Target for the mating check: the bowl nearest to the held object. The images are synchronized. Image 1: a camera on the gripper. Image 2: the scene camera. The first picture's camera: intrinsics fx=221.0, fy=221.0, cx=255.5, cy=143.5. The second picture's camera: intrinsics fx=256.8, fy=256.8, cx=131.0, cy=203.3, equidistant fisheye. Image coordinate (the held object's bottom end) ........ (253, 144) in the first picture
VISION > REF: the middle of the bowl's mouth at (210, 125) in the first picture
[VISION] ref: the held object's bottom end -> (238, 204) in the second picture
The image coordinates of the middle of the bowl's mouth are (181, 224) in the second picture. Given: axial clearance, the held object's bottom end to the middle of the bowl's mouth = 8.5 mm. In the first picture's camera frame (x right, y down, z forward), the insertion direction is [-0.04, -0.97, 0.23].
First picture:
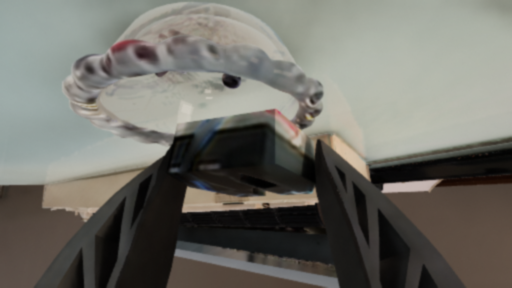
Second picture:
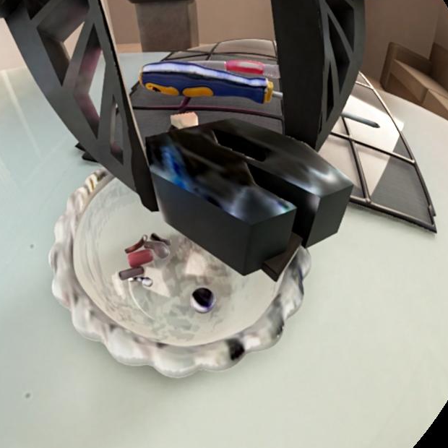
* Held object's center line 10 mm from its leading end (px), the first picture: (253, 168)
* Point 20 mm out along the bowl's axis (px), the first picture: (209, 175)
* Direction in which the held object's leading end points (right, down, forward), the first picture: [0.00, -0.92, 0.39]
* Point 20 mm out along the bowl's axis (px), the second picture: (180, 178)
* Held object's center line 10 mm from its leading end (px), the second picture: (240, 176)
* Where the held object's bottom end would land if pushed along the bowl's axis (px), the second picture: (233, 221)
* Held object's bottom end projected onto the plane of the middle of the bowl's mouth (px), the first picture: (252, 124)

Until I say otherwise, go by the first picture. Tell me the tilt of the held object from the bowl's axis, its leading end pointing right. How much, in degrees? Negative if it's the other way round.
3

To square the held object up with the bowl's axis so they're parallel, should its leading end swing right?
No

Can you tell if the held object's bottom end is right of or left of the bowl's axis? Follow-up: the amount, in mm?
17 mm right

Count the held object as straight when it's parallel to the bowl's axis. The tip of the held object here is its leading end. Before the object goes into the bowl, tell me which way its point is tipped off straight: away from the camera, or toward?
Away
